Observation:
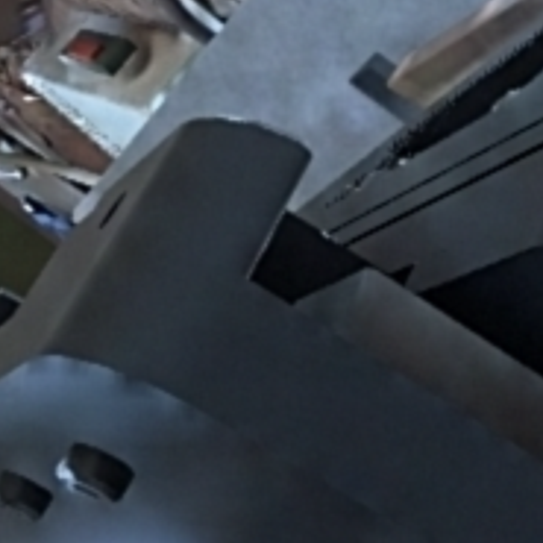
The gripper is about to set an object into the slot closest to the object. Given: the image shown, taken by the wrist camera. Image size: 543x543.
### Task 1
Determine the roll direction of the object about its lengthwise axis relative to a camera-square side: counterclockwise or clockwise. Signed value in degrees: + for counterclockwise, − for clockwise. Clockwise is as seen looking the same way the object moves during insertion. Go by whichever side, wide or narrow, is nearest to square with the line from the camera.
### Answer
30

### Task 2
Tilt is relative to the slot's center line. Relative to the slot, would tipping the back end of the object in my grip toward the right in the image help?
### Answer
No

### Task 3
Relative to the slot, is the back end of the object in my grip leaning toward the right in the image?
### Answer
Yes

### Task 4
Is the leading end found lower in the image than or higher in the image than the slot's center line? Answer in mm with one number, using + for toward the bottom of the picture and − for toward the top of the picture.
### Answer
5.7

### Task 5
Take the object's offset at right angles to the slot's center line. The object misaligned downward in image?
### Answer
Yes

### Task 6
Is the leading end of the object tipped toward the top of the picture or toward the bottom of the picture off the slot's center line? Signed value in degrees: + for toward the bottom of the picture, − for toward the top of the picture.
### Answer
4

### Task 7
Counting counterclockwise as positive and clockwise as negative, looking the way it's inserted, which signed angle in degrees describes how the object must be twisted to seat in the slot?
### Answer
-6°

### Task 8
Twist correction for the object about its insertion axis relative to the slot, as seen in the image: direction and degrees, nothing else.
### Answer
clockwise 6°
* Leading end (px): [436, 96]
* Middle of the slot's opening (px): [399, 94]
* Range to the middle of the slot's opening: 24.3 cm
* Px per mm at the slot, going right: 5.0
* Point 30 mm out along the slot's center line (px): [442, 55]
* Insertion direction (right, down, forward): [-0.33, 0.25, 0.91]
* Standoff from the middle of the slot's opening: 22.8 mm
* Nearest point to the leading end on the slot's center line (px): [431, 65]
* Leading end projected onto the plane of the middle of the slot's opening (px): [404, 122]
